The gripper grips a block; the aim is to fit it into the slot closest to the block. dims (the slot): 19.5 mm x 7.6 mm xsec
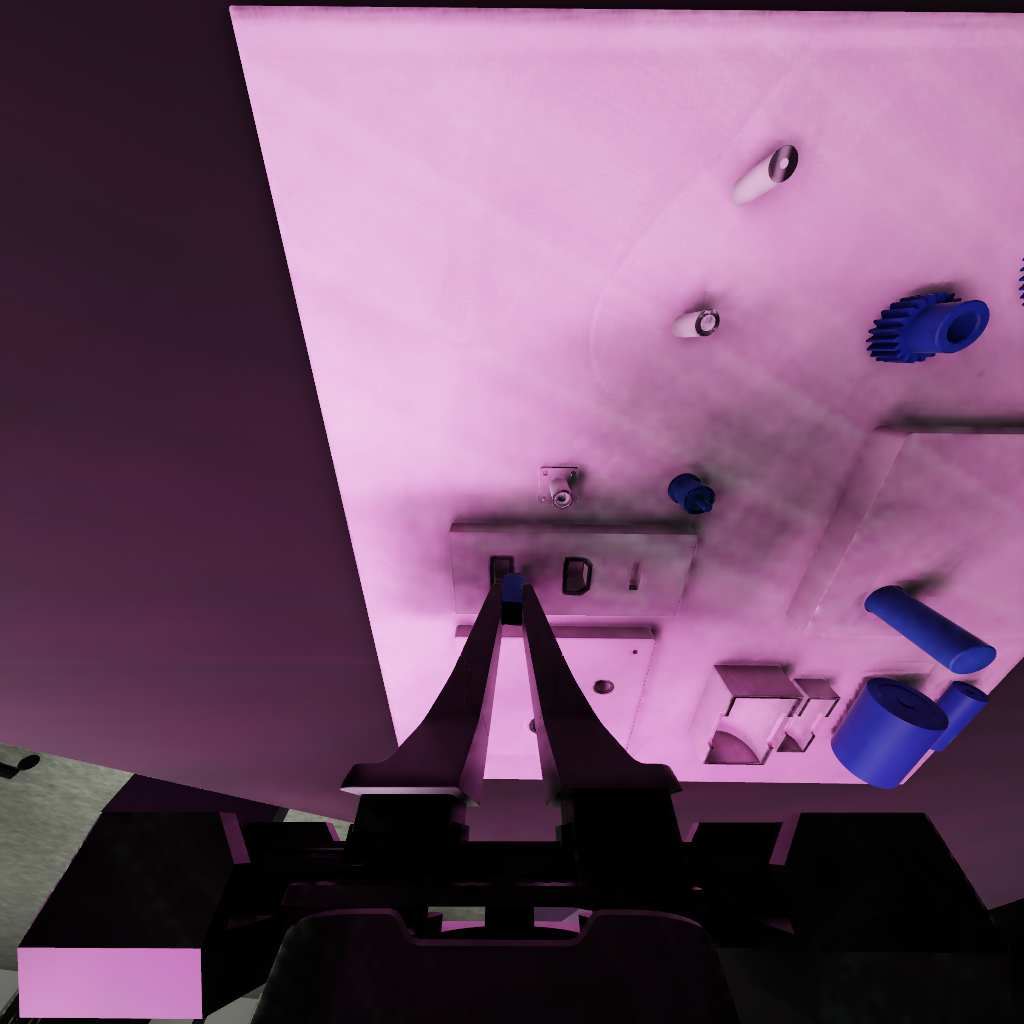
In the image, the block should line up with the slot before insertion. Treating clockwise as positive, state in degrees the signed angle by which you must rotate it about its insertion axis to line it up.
-4°

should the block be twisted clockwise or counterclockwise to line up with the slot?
counterclockwise

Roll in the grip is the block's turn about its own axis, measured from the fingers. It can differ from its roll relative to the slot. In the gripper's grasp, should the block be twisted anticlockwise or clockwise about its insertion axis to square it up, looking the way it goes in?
Anticlockwise

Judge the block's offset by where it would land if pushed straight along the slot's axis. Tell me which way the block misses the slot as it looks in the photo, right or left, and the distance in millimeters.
Right, 6 millimeters

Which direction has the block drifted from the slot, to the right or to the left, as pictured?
It has drifted to the right.

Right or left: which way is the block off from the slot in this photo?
It's off to the right.

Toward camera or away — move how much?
4 mm toward the camera.

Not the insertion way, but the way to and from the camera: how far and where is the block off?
4 mm too far from the camera

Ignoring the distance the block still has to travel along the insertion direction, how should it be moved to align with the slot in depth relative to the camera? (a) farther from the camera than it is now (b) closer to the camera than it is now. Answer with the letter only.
b

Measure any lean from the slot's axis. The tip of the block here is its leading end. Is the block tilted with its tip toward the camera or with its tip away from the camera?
It's tilted 20° with its tip away from the camera.
